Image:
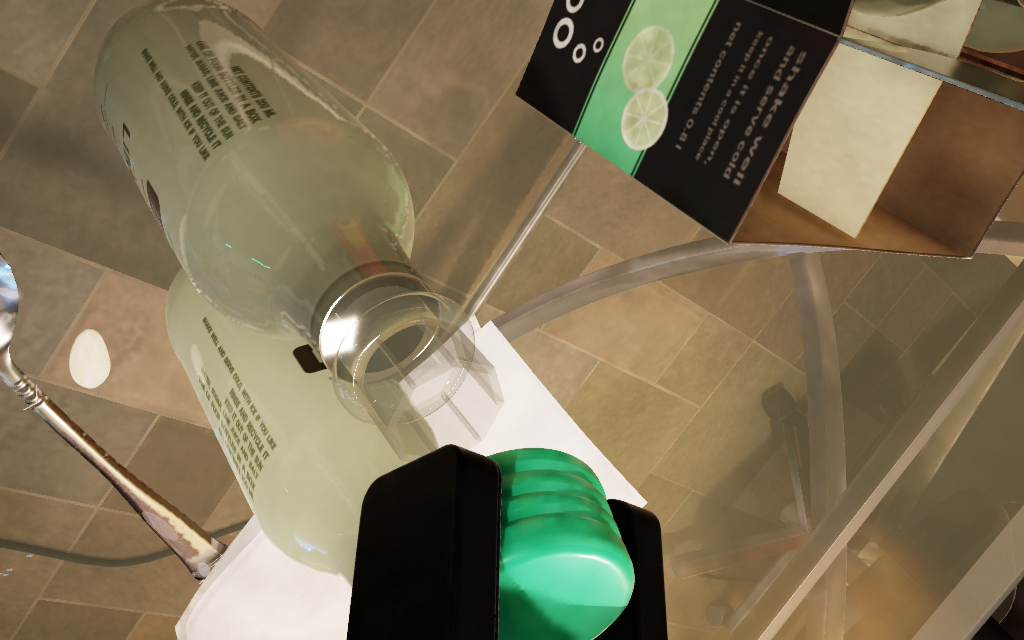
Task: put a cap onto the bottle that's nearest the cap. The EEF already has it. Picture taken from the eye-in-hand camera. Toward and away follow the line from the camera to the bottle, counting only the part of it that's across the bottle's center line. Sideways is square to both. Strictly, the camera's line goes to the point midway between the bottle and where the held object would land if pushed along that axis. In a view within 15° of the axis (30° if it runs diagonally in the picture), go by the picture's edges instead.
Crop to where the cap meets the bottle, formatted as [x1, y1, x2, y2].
[300, 250, 690, 640]
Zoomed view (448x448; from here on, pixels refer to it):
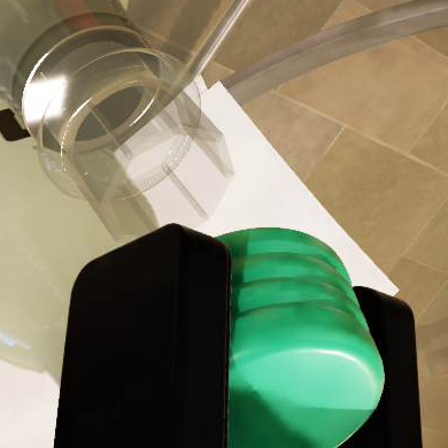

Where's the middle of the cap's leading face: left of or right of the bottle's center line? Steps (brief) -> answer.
Leading end at (242, 298), bottle at (169, 188)
Gap along the axis ≈ 22.8 mm
Pushed straight on, it lands at (158, 190)
Its miss has a component of 10.2 px left
Scale that way ≈ 7.41 px/mm
Offset = 10.2 / 7.41 = 1.4 mm
Final answer: Left

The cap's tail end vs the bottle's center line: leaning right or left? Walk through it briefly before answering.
Leading end at (242, 298)
10 mm back along its center line: (262, 365)
If it were straight, that would be at (285, 354)
The difference has a component of 24.9 px left
At about 8.81 px/mm, that's 24.9 / 8.81 = 2.8 mm
Its tail end leans asin(2.8 / 10) = 16° that way, so its leading end points right
Final answer: Left

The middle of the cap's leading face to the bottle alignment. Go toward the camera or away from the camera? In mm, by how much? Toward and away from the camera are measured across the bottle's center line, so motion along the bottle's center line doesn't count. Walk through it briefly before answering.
Leading end at (242, 298), bottle at (169, 188)
Gap along the axis ≈ 22.8 mm
Pushed straight on, it lands at (158, 190)
Its miss has a component of 5.0 px toward the camera
Scale that way ≈ 5.09 px/mm
Offset = 5.0 / 5.09 = 1.0 mm
Final answer: 1.0 mm away
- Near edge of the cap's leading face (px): (197, 238)
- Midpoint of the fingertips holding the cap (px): (239, 289)
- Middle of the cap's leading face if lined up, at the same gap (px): (253, 295)
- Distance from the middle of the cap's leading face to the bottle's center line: 1.7 mm
